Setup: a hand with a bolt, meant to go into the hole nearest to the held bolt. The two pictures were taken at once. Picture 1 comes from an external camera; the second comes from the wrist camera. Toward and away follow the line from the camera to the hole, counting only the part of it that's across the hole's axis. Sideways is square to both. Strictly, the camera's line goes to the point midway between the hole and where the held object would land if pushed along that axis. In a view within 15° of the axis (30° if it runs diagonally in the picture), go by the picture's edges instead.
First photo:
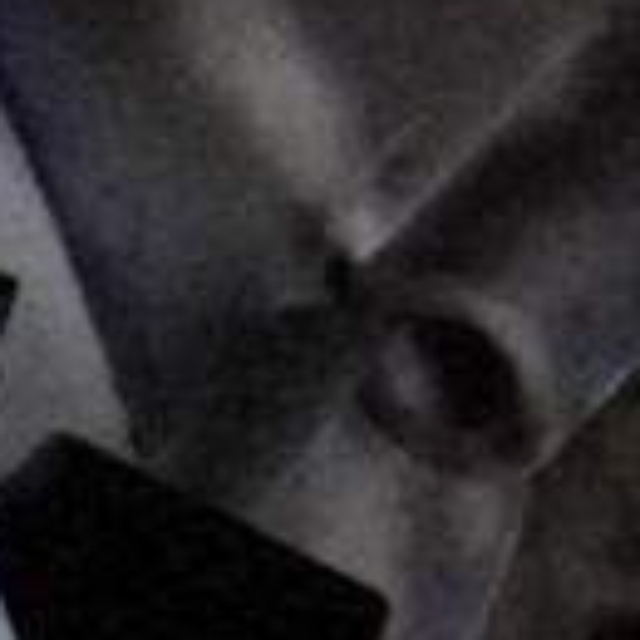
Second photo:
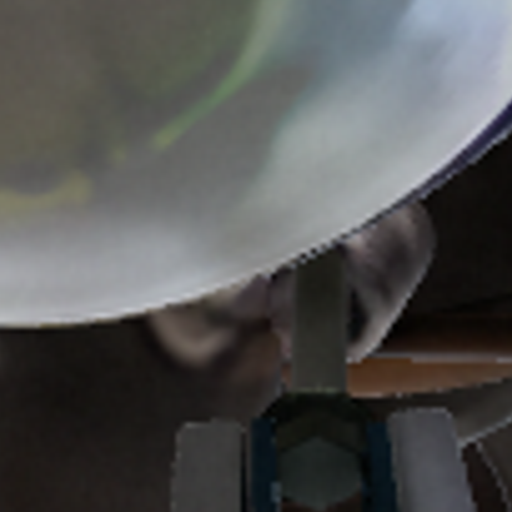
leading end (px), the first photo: (318, 346)
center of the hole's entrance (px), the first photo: (439, 376)
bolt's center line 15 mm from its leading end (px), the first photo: (219, 470)
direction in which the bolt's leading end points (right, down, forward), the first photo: [0.34, -0.50, 0.80]
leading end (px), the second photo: (320, 266)
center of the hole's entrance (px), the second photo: (325, 306)
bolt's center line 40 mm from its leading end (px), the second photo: (317, 474)
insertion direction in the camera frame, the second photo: [0.28, -0.26, 0.92]
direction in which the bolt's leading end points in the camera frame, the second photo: [0.04, -0.41, 0.91]
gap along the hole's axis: 3.1 mm
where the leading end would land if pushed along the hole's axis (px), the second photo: (327, 257)
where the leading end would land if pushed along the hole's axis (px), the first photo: (349, 315)
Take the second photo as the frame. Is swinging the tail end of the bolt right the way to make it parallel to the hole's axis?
no
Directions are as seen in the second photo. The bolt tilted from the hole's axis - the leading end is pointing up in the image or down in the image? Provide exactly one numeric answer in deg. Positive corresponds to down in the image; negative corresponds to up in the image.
-8.8
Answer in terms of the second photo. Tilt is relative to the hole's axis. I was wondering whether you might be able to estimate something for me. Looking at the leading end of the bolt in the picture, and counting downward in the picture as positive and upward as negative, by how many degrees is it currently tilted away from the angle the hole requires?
-8.8°
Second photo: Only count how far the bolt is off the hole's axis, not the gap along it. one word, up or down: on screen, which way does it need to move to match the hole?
down
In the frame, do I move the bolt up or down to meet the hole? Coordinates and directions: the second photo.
down
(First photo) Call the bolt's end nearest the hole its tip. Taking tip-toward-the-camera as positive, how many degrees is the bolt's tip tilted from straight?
-16.2 degrees
